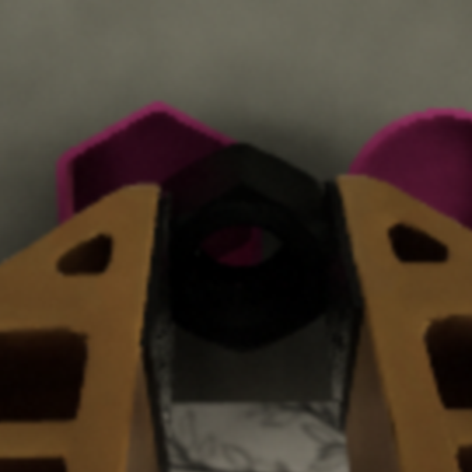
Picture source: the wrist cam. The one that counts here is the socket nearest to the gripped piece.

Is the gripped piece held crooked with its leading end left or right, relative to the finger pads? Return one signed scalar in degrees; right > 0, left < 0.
0

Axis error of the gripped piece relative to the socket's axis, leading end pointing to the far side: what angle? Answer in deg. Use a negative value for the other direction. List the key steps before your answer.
Leading end at (239, 220)
10 mm back along its center line: (242, 272)
If it were straight, that would be at (243, 254)
The difference has a component of 18.3 px to the far side
At about 9.58 px/mm, that's 18.3 / 9.58 = 1.9 mm
Its rear end leans asin(1.9 / 10) = 11° that way, so its leading end points to the near side
=> -11

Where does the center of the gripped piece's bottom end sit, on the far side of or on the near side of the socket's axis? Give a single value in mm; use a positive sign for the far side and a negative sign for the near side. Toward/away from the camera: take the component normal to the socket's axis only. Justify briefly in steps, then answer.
Leading end at (239, 220), socket at (159, 212)
Gap along the axis ≈ 3.3 mm
Pushed straight in, it lands at (238, 209)
Its miss has a component of 3.4 px to the near side
Scale that way ≈ 8.64 px/mm
Offset = 3.4 / 8.64 = 0.4 mm
=> -0.4
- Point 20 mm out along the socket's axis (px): (151, 284)
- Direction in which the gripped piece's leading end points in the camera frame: [0.01, -0.30, 0.95]
